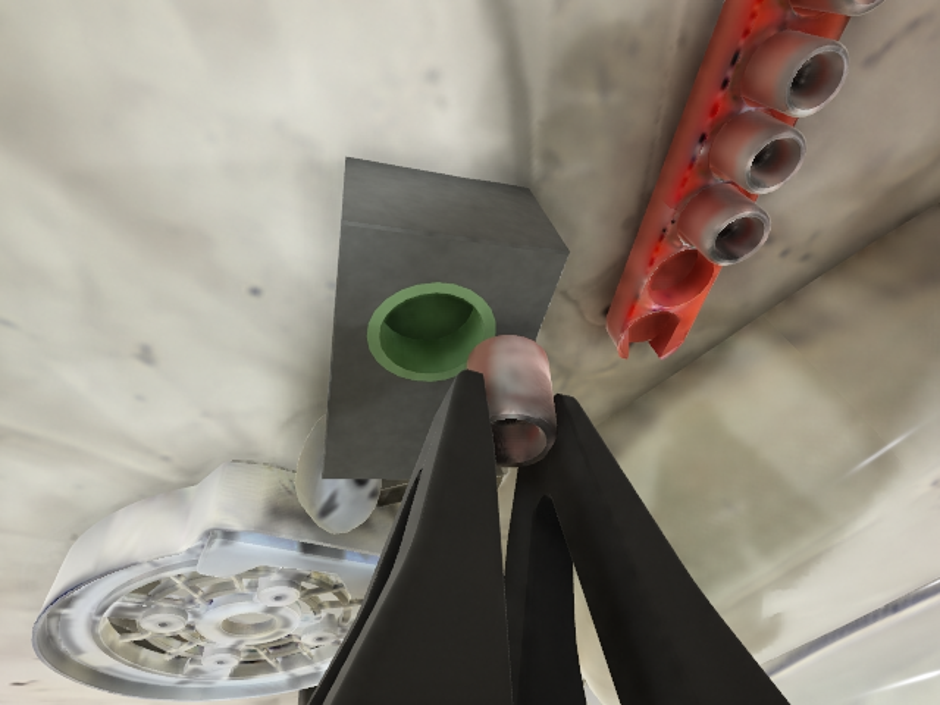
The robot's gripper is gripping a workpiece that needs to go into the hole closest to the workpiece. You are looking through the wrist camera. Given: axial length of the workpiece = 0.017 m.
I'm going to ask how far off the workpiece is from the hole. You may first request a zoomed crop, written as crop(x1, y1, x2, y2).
crop(290, 160, 720, 590)
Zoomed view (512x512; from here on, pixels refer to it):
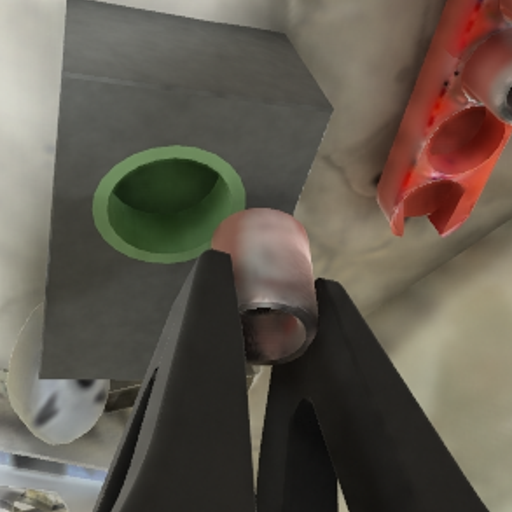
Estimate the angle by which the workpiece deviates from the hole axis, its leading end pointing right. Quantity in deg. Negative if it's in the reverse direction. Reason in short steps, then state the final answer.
Leading end at (259, 244)
10 mm back along its center line: (262, 295)
If it were straight, that would be at (276, 294)
The difference has a component of 13.5 px left
At about 7.61 px/mm, that's 13.5 / 7.61 = 1.8 mm
Its rear end leans asin(1.8 / 10) = 10° that way, so its leading end points right
Answer: 10
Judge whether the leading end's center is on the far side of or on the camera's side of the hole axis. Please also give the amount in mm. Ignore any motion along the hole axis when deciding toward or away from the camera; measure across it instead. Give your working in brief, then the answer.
Leading end at (259, 244), hole at (170, 208)
Gap along the axis ≈ 6.7 mm
Pushed straight in, it lands at (249, 216)
Its miss has a component of 26.7 px away from the camera
Scale that way ≈ 5.14 px/mm
Offset = 26.7 / 5.14 = 5.2 mm
Answer: 5.2 mm to the far side
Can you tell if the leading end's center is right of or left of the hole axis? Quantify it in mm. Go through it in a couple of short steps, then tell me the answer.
Leading end at (259, 244), hole at (170, 208)
Gap along the axis ≈ 6.7 mm
Pushed straight in, it lands at (249, 216)
Its miss has a component of 74.9 px right
Scale that way ≈ 6.68 px/mm
Offset = 74.9 / 6.68 = 11.2 mm
Answer: 11.2 mm right
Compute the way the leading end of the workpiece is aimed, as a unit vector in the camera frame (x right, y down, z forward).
[0.01, -0.65, 0.76]
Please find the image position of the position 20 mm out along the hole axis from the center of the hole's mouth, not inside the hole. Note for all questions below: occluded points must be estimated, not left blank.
(188, 309)
